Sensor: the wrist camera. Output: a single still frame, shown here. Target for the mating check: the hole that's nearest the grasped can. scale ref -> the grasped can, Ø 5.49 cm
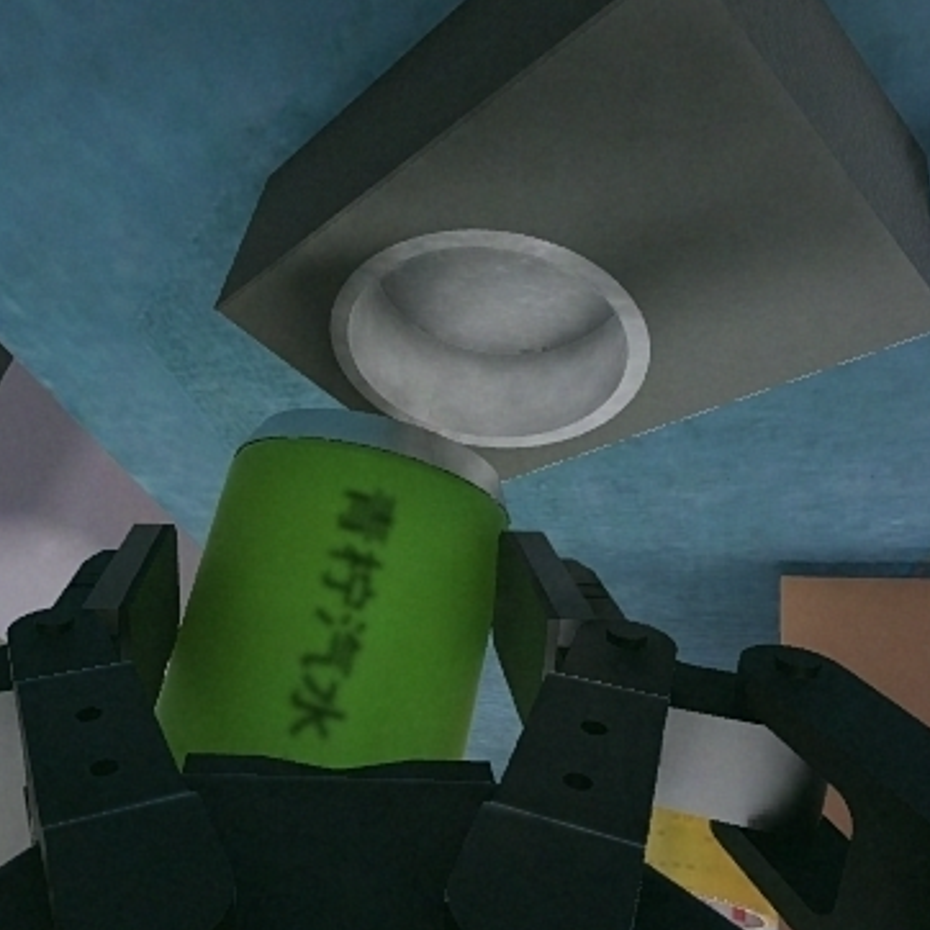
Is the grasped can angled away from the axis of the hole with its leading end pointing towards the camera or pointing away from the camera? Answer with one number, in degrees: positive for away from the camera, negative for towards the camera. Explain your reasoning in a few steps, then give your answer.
If it were straight, the grasped can would be seen about 57° from end-on
It's seen about 71° from end-on
Its back end leans 71 - 57 = 14° away from the camera, so its leading end points towards the camera
So: -14
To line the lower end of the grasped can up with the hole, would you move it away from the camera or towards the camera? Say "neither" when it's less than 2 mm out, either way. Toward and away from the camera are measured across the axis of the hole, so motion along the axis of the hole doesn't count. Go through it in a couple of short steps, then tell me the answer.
Leading end at [377, 462], hole at [482, 353]
Gap along the axis ≈ 33.5 mm
Pushed straight in, it lands at [409, 336]
Its miss has a component of 2.3 px towards the camera
Scale that way ≈ 3.15 px/mm
Offset = 2.3 / 3.15 = 0.7 mm
So: neither
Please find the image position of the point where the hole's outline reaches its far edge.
[459, 432]
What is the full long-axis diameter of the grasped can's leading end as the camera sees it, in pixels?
254 px
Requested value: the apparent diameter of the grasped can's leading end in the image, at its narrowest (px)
84 px
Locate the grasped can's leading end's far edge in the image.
[374, 499]
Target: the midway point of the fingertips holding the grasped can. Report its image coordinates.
[335, 583]
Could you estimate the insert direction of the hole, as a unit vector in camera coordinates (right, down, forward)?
[0.25, -0.82, 0.51]
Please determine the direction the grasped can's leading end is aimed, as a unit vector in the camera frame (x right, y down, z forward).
[0.26, -0.92, 0.28]
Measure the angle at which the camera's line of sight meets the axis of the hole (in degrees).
48°
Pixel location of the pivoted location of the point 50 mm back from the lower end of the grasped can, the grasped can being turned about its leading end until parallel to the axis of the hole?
[316, 703]
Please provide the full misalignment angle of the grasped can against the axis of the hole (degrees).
14°
